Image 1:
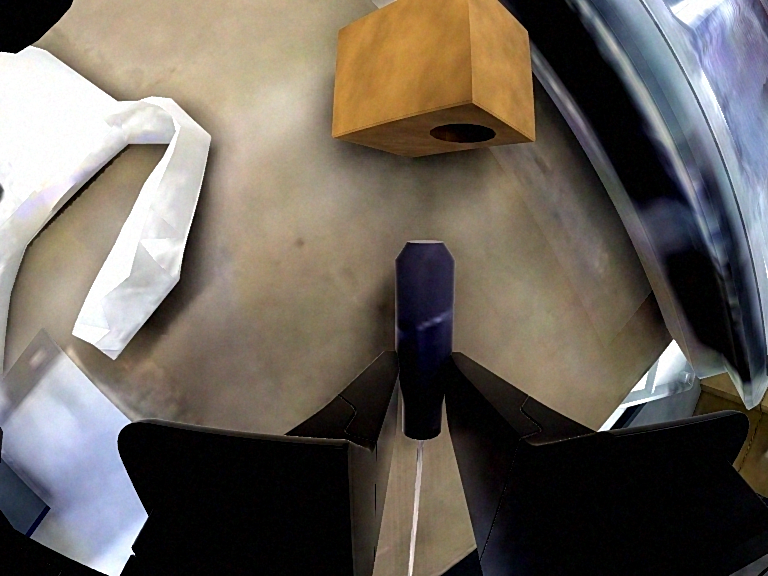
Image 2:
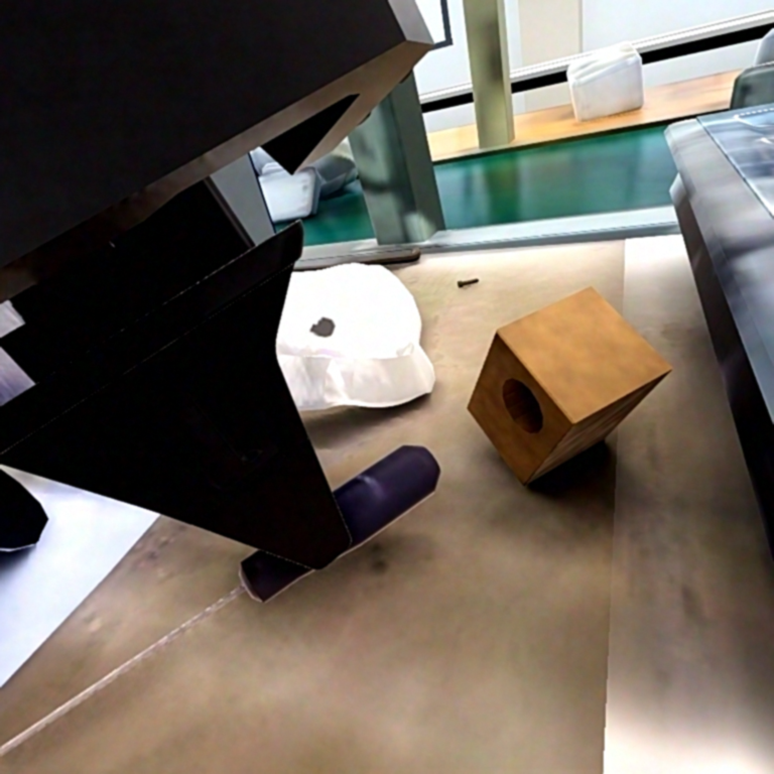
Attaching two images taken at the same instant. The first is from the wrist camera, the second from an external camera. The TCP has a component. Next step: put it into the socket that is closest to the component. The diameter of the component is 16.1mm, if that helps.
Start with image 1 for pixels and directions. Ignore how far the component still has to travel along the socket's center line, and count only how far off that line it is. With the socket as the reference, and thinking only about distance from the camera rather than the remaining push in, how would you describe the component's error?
Further from the camera than the target
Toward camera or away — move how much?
4.6 mm toward the camera.
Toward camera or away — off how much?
4.6 mm away from the camera.
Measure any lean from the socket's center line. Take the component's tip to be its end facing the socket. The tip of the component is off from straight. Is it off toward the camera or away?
toward
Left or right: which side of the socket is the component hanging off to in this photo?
left
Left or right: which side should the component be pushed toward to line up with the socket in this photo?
right
